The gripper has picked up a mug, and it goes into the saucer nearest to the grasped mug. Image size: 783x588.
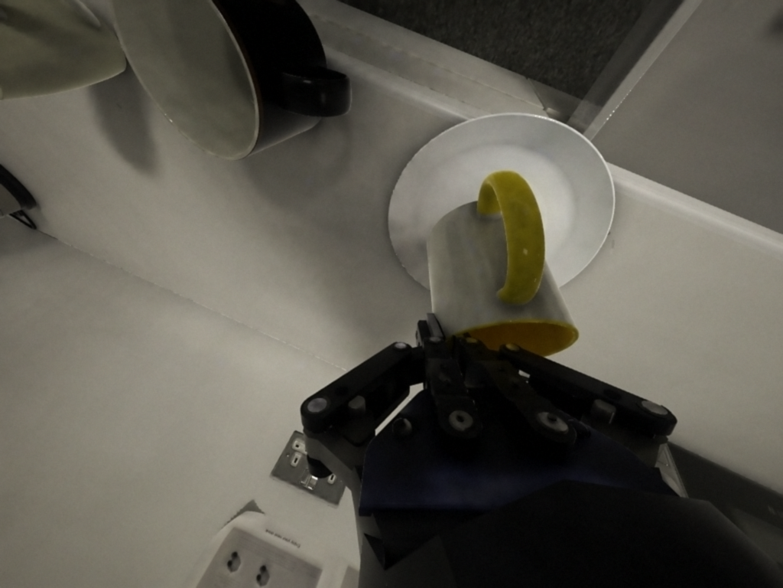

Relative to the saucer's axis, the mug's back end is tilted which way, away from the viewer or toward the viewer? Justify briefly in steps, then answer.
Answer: Leading end at [474, 238]
50 mm back along its center line: [486, 288]
If it were straight, that would be at [467, 276]
The difference has a component of 13.1 px away from the viewer
At about 1.06 px/mm, that's 13.1 / 1.06 = 12.4 mm
Its back end leans asin(12.4 / 50) = 14° that way, so its leading end points toward the viewer
Answer: away

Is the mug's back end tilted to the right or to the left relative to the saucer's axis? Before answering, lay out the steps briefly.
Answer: Leading end at [474, 238]
50 mm back along its center line: [486, 288]
If it were straight, that would be at [467, 276]
The difference has a component of 20.7 px to the right
At about 1.48 px/mm, that's 20.7 / 1.48 = 14.0 mm
Its back end leans asin(14.0 / 50) = 16° that way, so its leading end points to the left
Answer: right

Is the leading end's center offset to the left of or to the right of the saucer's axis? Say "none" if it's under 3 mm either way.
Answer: left

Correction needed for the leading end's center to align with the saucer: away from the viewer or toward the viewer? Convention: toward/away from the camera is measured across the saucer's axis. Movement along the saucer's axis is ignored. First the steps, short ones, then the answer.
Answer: Leading end at [474, 238], saucer at [481, 236]
Gap along the axis ≈ 28.1 mm
Pushed straight in, it lands at [477, 222]
Its miss has a component of 13.2 px toward the viewer
Scale that way ≈ 0.98 px/mm
Offset = 13.2 / 0.98 = 13.5 mm
Answer: away

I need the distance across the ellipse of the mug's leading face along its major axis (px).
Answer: 103

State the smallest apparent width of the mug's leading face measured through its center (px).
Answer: 65

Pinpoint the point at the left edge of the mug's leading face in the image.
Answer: [427, 245]

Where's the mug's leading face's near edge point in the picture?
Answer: [484, 198]

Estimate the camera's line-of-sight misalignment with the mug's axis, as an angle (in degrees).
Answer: 48

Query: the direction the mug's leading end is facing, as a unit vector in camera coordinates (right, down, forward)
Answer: [0.01, -0.85, 0.53]

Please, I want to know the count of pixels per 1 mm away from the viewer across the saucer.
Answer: 0.9

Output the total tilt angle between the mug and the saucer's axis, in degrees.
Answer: 22
